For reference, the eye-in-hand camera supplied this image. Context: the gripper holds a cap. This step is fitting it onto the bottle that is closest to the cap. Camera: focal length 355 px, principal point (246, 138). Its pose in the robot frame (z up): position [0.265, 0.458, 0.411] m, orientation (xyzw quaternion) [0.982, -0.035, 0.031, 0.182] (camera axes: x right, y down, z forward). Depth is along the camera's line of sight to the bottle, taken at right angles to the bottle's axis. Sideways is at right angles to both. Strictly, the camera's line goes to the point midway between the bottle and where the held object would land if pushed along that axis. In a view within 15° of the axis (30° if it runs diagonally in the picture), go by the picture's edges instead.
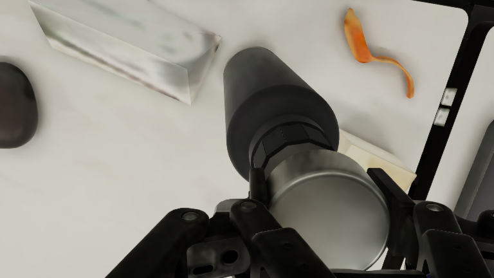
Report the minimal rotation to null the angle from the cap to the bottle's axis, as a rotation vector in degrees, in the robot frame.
[5, 6, 0]

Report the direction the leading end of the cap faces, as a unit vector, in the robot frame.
[0.10, -0.08, -0.99]

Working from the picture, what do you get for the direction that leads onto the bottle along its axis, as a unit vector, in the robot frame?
[0.00, 0.00, -1.00]

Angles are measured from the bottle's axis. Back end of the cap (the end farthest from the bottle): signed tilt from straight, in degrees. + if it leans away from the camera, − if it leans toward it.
-6°

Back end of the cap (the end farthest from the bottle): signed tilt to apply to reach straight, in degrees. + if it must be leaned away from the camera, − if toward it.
6°

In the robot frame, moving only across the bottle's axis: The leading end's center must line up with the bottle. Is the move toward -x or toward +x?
-x

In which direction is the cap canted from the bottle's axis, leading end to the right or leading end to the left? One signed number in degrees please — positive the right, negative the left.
4

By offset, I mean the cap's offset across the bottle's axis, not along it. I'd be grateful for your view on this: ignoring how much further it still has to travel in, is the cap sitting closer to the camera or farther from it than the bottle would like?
farther

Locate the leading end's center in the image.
(316, 202)

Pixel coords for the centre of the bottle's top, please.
(301, 180)

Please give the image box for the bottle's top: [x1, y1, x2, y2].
[257, 139, 344, 218]

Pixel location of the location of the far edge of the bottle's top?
(318, 214)

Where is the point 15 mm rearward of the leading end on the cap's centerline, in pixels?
(322, 219)

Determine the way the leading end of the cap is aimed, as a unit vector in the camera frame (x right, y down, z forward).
[0.03, -0.29, 0.96]

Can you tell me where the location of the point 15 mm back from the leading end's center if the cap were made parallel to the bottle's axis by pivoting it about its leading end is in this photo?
(326, 221)

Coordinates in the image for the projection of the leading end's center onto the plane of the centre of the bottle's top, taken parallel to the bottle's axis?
(307, 183)
